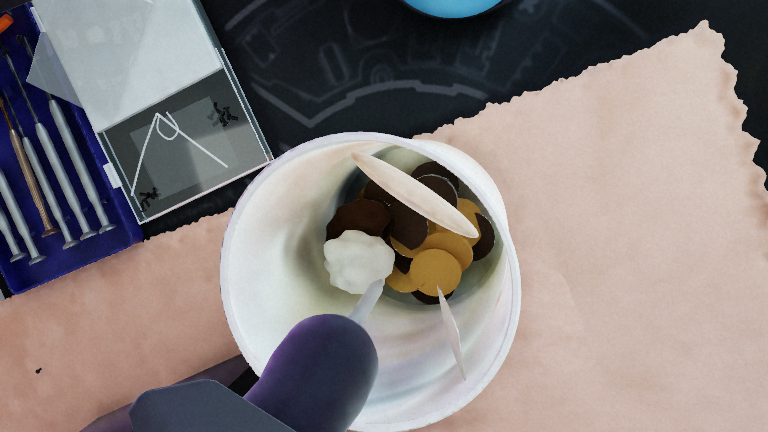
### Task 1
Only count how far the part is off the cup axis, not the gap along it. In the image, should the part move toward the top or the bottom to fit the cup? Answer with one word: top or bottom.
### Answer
bottom
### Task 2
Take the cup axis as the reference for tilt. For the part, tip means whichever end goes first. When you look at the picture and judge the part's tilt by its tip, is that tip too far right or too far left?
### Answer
The tip is too far left.
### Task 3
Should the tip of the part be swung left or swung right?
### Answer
It should be swung right.
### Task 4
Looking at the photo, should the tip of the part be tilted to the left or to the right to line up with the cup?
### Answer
To the right.
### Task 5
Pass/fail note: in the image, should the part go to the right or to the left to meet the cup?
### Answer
To the left
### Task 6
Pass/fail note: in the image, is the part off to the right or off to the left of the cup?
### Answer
Off to the right
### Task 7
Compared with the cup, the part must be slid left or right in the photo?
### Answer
Left
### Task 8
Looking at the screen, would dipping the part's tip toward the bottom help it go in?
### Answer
Yes
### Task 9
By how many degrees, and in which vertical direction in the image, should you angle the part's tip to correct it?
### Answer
2.0° down
